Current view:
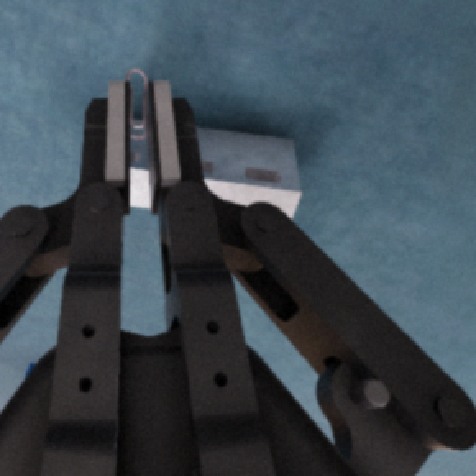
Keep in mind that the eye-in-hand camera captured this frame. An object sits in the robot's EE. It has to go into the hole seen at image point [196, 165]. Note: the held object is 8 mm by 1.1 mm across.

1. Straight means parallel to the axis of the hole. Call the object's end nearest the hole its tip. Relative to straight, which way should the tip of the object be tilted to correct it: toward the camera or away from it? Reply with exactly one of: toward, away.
away

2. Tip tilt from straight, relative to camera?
3° toward the camera.

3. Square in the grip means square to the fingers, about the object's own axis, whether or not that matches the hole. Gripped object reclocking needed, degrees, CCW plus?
+13°

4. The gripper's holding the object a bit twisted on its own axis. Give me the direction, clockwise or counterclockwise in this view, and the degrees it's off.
Clockwise, 13°

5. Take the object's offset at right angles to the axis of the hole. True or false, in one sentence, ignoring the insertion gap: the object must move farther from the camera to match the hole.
True, it must move farther from the camera.

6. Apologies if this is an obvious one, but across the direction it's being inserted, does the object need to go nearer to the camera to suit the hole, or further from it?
further

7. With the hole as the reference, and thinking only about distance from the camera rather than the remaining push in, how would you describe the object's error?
Closer to the camera than the target

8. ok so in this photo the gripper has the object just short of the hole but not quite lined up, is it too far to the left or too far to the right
too far to the left

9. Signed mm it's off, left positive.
22.9 mm

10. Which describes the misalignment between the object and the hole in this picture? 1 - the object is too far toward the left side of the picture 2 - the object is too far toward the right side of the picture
1
